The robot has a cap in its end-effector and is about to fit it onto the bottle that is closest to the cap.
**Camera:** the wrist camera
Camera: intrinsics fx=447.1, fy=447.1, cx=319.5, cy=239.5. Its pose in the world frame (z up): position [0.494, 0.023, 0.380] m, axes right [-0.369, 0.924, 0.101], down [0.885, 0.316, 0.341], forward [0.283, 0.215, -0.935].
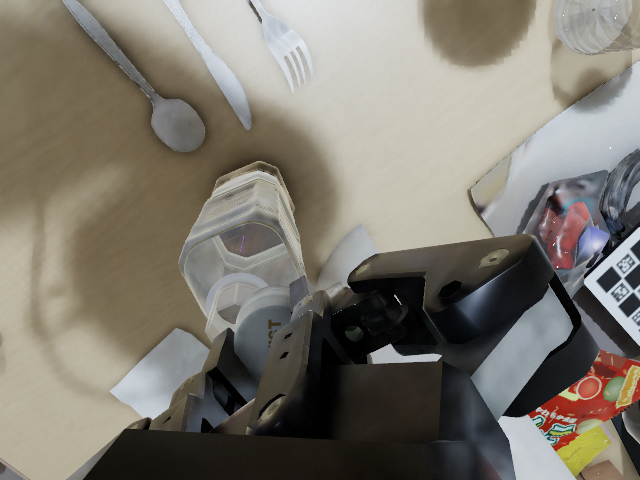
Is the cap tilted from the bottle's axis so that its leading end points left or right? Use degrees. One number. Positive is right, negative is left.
+1

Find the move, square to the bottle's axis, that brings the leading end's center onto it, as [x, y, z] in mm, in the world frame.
[10.8, -12.6, 0.0]

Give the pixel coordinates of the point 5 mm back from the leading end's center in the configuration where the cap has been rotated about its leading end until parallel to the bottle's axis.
[274, 330]

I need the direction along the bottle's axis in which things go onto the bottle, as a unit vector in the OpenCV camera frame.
[-0.10, -0.34, 0.93]

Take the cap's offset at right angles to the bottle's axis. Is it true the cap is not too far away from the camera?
Yes

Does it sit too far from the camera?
No.

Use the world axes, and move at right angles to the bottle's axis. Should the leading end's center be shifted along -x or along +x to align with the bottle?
+x

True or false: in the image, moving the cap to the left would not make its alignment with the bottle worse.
True

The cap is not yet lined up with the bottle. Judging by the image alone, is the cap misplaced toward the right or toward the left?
Toward the right

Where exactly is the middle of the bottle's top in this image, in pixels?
[237, 329]

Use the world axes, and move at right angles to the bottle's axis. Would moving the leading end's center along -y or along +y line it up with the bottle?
-y

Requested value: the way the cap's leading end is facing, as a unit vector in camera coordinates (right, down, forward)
[-0.10, -0.16, 0.98]

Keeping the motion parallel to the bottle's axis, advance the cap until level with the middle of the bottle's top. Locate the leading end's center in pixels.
[274, 316]

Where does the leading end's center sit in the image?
[274, 323]

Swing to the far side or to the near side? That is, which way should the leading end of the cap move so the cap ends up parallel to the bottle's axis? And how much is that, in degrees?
11° to the near side

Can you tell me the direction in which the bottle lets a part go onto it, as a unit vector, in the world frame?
[0.00, 0.00, -1.00]

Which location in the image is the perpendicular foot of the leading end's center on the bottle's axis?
[236, 337]

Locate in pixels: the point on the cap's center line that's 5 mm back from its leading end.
[274, 328]
